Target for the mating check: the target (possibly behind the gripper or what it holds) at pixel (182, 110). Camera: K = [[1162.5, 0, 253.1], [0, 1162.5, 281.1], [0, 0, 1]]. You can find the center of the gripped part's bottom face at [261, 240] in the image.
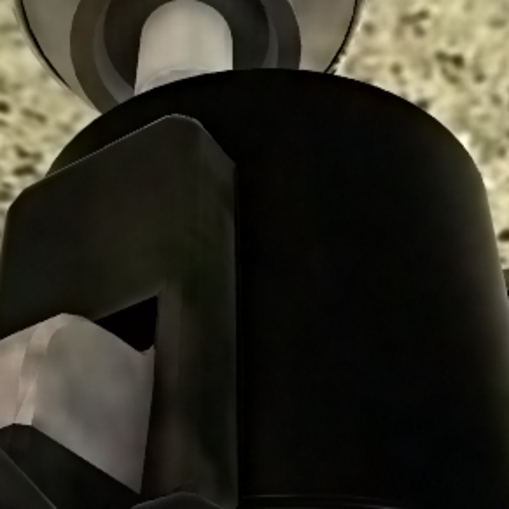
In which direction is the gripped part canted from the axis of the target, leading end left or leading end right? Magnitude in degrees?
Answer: Left, 1°

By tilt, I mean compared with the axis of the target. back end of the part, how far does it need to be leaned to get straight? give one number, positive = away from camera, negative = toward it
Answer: -10°

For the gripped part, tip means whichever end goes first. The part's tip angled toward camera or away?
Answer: toward
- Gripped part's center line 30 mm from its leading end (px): [271, 472]
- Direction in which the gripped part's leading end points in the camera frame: [-0.03, -0.78, 0.63]
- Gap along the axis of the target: 16.6 mm
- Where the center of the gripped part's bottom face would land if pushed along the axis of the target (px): [258, 156]

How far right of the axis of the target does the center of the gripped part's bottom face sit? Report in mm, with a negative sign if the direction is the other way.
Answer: +9.3

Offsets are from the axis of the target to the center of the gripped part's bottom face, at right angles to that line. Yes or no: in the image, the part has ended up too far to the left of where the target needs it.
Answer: No

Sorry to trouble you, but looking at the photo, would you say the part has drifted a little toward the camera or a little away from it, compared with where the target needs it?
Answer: away
